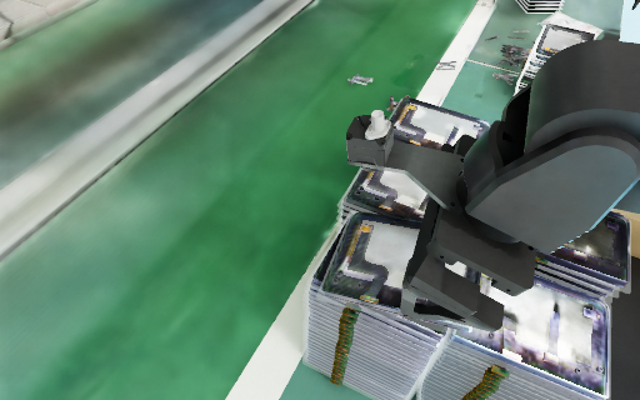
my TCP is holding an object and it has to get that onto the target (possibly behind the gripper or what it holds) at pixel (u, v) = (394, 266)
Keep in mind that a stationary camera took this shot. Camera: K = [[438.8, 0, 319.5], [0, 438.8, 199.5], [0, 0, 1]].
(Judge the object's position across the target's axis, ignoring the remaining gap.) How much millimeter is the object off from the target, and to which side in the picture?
9.9 mm to the right
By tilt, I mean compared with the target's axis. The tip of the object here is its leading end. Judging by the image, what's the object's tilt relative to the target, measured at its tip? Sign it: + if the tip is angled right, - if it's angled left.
10°
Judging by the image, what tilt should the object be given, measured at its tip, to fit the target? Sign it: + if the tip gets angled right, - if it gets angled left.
-10°
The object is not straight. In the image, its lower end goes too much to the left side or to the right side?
right
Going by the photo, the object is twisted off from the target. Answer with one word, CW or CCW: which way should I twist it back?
CW
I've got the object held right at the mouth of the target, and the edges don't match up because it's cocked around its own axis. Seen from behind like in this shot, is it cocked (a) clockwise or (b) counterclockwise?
b
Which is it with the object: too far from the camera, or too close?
Too close to the camera, 9.6 mm.
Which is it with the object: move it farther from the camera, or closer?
Move it farther from the camera, 9.6 mm.
